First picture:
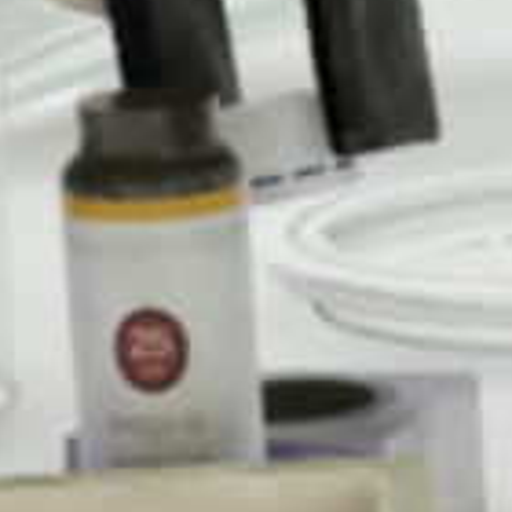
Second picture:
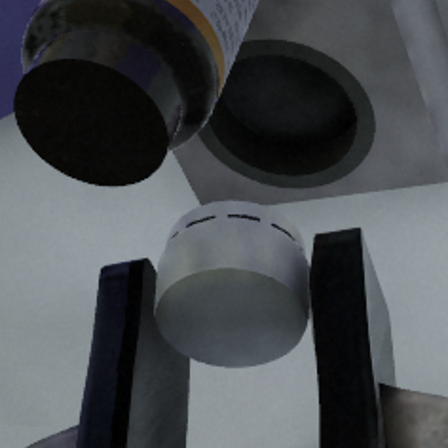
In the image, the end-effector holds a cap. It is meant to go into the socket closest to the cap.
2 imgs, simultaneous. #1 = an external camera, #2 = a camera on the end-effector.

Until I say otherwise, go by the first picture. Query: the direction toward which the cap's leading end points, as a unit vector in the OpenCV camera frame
[0.21, 0.97, 0.11]
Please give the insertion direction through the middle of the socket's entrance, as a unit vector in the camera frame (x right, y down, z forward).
[0.06, 0.97, 0.23]
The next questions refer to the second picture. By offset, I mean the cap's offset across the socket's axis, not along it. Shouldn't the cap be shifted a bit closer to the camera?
Yes
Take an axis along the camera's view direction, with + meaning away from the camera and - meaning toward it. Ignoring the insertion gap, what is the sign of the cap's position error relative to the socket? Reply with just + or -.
+
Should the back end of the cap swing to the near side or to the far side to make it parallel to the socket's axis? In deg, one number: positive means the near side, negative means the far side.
-3.1
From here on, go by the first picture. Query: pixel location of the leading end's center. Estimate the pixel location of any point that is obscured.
(290, 196)
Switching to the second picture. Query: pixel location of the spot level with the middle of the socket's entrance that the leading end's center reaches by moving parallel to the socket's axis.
(275, 129)
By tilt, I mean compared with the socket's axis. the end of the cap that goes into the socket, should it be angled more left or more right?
right
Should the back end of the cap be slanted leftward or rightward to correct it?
It should be slanted leftward.
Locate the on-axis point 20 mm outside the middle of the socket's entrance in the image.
(253, 200)
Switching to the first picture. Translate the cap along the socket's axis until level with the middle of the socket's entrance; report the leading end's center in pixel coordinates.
(303, 397)
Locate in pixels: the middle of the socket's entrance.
(287, 400)
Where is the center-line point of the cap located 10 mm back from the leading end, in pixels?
(275, 125)
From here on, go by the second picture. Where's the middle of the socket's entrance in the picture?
(280, 118)
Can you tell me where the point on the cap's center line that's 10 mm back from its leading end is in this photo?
(232, 302)
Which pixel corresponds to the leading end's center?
(235, 251)
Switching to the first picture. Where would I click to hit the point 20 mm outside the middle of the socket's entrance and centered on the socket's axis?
(278, 259)
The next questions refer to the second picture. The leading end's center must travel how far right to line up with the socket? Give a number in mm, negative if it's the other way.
0.1
